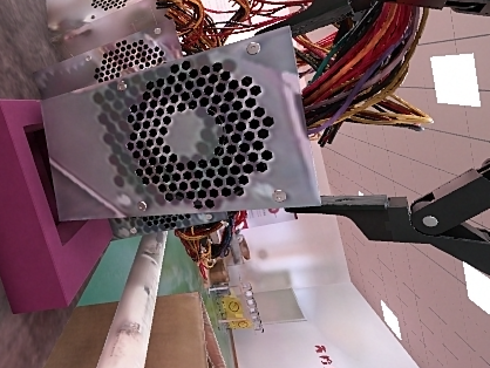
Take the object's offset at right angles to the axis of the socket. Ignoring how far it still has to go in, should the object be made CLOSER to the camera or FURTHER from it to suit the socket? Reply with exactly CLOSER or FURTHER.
CLOSER

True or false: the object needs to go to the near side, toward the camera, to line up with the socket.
True

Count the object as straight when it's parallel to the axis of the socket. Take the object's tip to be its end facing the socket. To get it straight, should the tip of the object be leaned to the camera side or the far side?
Lean it 11° to the camera side.

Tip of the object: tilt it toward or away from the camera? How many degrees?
Toward, 11°

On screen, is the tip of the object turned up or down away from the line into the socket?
up

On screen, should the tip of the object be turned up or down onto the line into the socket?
down

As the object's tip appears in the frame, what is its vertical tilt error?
Tip tilted up

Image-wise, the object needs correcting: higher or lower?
Lower

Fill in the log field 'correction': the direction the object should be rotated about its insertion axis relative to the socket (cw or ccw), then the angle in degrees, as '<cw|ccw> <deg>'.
ccw 7

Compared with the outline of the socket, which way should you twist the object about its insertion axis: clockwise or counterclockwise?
Twist it counterclockwise.

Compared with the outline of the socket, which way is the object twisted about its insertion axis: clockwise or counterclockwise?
It's twisted clockwise.
